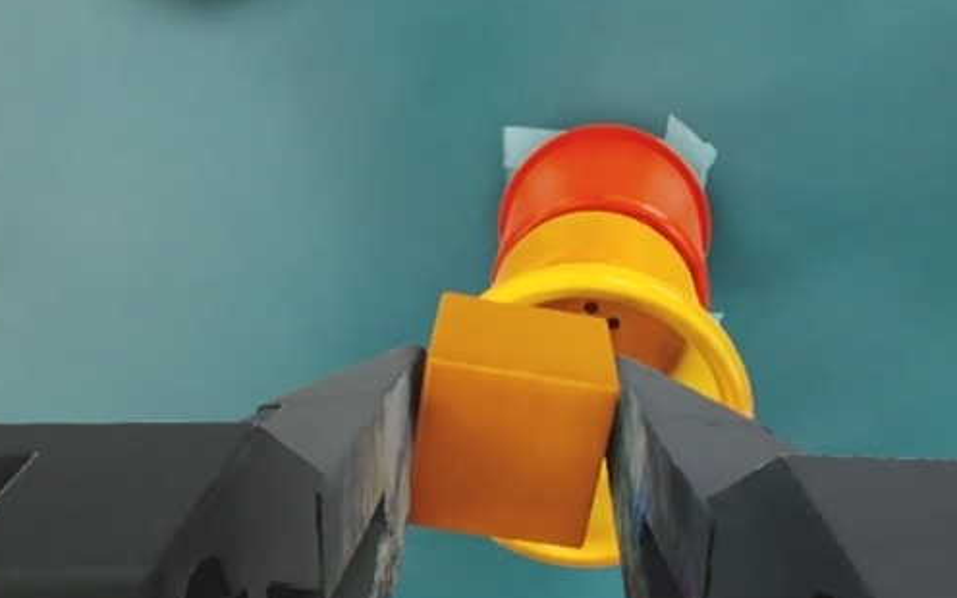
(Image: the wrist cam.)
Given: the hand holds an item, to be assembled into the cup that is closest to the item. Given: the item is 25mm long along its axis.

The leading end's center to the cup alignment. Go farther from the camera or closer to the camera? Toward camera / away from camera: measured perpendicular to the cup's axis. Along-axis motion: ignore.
Farther
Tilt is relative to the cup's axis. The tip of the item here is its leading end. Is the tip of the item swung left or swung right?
It's swung left.
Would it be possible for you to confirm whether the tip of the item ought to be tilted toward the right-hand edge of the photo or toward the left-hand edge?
It ought to be tilted toward the right-hand edge.
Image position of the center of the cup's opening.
(584, 430)
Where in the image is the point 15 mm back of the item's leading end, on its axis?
(510, 424)
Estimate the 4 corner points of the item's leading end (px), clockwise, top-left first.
(443, 290), (607, 317), (576, 461), (420, 437)
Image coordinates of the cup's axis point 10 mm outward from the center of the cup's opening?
(581, 458)
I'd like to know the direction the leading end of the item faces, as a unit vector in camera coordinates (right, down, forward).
[-0.02, -0.36, 0.93]
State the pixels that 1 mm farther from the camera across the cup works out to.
5.0
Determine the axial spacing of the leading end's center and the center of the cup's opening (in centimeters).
2.14
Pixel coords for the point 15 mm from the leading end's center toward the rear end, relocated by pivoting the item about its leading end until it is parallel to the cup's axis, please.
(500, 423)
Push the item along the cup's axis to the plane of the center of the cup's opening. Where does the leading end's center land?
(525, 327)
